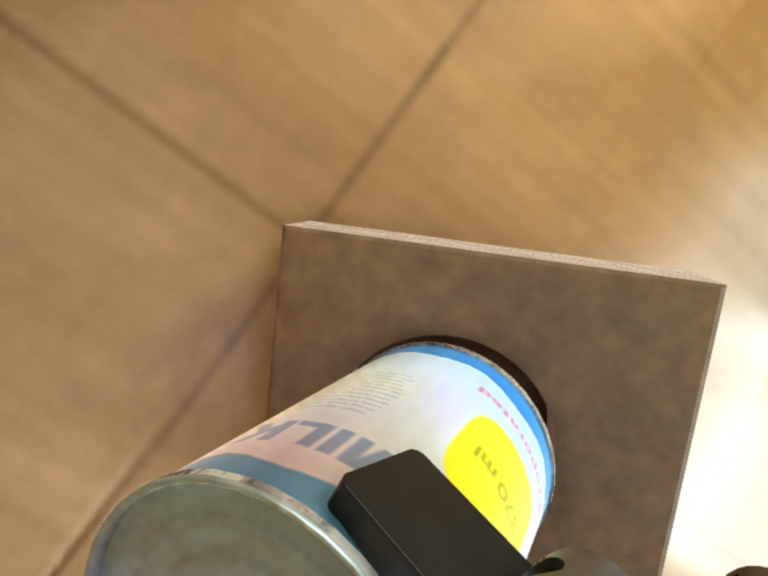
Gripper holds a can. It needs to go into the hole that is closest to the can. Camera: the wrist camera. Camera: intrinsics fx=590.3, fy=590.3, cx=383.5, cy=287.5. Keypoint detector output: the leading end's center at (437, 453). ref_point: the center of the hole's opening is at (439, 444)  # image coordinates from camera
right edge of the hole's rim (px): (553, 469)

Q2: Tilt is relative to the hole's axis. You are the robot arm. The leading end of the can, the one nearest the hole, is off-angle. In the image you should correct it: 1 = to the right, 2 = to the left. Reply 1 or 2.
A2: 2

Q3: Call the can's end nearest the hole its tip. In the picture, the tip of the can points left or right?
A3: right
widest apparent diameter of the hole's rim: 228 px
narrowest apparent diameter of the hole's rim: 209 px
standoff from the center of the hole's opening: 1.01 cm

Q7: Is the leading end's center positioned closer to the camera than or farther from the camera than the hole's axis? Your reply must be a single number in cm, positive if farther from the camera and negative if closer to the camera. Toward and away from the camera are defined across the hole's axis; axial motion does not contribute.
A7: -0.13

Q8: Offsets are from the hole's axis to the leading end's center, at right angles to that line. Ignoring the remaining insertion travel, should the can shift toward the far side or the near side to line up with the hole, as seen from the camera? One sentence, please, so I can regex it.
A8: It should shift toward the far side.
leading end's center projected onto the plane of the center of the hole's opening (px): (439, 441)
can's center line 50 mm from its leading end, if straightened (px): (420, 543)
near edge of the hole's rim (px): (459, 337)
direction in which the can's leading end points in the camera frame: [0.42, -0.14, 0.90]
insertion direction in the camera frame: [0.17, -0.15, 0.97]
